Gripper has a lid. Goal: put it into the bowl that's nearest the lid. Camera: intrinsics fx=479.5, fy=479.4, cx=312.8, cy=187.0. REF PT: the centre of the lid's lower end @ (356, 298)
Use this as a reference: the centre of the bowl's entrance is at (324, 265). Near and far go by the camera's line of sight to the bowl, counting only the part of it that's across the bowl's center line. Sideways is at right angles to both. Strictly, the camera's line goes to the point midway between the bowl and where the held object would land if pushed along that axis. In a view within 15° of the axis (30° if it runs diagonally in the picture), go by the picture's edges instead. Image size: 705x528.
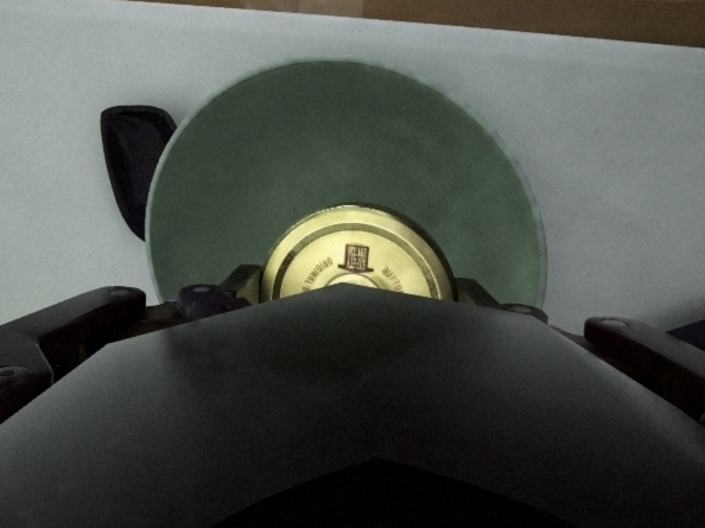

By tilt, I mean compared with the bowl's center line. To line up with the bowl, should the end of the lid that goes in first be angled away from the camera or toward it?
toward
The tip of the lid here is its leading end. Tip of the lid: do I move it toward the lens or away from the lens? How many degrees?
Toward the lens, 11°
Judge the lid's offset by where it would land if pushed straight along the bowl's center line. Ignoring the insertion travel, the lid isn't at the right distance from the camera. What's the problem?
It's too far from the camera.
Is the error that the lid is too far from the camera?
Yes
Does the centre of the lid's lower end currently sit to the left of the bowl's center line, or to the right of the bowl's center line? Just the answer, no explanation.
Right
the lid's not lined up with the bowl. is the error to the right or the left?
to the right
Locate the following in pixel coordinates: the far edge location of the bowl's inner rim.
(256, 409)
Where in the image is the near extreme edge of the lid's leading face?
(399, 212)
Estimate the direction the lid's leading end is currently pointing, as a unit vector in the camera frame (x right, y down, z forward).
[0.20, -0.05, 0.98]
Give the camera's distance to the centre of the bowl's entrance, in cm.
17.7 cm
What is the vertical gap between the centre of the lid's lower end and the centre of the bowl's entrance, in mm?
8.9 mm
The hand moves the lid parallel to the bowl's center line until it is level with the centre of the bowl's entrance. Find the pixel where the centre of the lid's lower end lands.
(360, 287)
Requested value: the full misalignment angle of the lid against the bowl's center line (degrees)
11°
